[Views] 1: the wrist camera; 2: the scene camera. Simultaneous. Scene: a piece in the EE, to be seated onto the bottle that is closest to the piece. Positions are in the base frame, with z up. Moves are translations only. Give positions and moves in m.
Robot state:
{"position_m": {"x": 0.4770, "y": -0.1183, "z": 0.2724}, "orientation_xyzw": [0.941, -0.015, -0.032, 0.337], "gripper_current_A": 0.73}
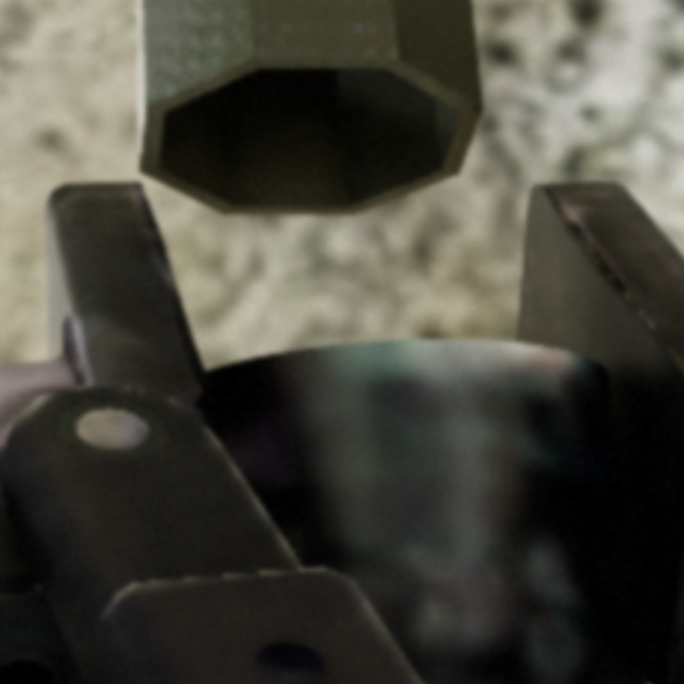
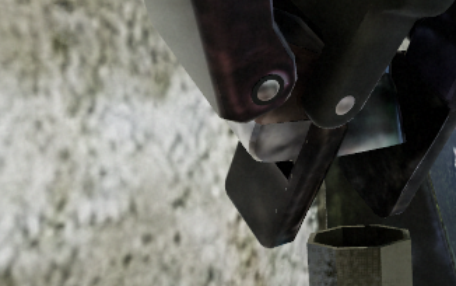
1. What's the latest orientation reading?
[0.941, -0.015, -0.032, 0.337]

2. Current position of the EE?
{"x": 0.4770, "y": -0.1183, "z": 0.2724}

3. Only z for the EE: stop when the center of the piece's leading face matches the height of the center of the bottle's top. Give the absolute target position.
{"x": 0.4770, "y": -0.1183, "z": 0.2525}

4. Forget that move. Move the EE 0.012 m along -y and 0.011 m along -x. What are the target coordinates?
{"x": 0.4660, "y": -0.1303, "z": 0.2724}
